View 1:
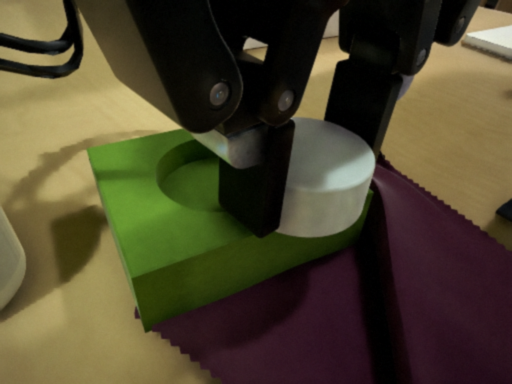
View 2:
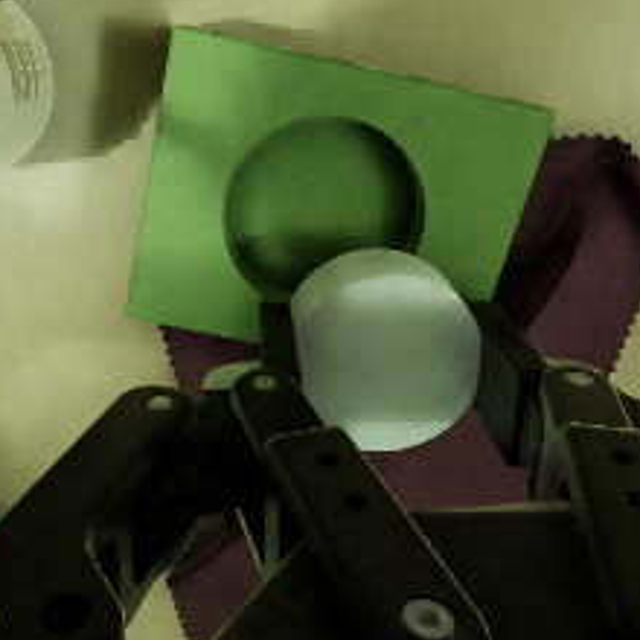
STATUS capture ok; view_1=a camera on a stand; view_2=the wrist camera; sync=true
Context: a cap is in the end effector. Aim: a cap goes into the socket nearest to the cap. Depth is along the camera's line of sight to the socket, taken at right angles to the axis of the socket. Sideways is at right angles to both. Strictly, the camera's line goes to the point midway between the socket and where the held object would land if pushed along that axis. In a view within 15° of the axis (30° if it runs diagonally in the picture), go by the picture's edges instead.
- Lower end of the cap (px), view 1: (299, 192)
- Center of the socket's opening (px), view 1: (220, 169)
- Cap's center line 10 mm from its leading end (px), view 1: (302, 169)
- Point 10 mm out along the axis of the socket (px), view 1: (220, 146)
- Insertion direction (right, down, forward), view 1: [-0.05, 0.77, 0.63]
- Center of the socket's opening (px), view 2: (323, 218)
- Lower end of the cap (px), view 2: (371, 333)
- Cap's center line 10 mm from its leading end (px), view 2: (379, 351)
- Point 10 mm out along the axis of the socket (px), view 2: (327, 231)
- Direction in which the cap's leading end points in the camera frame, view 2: [0.00, -0.32, 0.95]
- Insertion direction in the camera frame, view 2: [0.02, -0.32, 0.95]
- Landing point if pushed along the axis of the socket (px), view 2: (371, 331)
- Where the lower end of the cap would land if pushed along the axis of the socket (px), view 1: (298, 195)
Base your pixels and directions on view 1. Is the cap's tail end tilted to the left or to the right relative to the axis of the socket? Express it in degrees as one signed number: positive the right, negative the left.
0
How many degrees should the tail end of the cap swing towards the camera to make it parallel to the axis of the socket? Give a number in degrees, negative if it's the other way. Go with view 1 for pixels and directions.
+1
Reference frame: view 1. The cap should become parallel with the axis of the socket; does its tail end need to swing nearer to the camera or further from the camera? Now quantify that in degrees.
Nearer, 1 deg
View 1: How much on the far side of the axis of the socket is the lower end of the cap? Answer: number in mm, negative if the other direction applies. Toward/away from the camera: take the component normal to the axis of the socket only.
-12.3
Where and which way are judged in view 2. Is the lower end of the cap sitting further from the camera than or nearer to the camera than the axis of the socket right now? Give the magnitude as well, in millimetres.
Further, 31.7 mm
